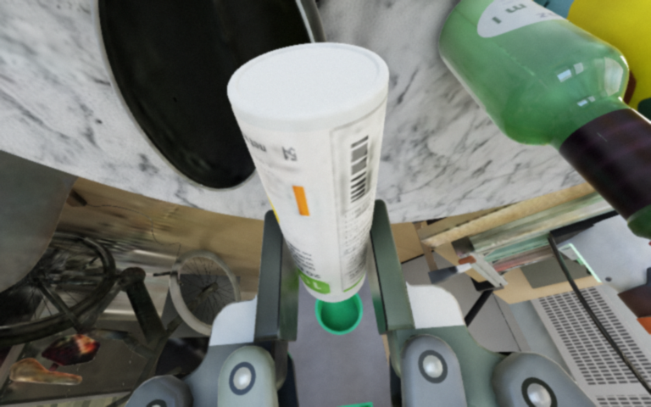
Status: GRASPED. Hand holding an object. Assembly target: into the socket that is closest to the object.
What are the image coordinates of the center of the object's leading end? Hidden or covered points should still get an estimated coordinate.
[332, 268]

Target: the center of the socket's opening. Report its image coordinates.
[338, 307]

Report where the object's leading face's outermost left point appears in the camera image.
[300, 269]

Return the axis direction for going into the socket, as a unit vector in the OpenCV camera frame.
[0.07, 0.57, 0.82]

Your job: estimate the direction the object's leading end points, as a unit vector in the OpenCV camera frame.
[0.08, 0.62, 0.78]

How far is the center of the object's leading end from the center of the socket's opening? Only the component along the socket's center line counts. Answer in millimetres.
Hard to tell from nearly end-on: roughly 71 to 91 mm. A look from the side would settle it.

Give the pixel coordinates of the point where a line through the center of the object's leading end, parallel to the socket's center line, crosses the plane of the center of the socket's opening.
[338, 308]

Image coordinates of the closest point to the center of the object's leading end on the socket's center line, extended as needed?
[333, 268]

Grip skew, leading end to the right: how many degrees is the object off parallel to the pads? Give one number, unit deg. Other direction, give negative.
-1

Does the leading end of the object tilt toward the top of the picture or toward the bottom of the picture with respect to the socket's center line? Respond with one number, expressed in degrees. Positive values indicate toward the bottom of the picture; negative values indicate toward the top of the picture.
4

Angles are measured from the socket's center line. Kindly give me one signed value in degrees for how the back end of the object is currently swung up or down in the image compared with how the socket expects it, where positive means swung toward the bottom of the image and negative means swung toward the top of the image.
-4°

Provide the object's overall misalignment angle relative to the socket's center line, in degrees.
4
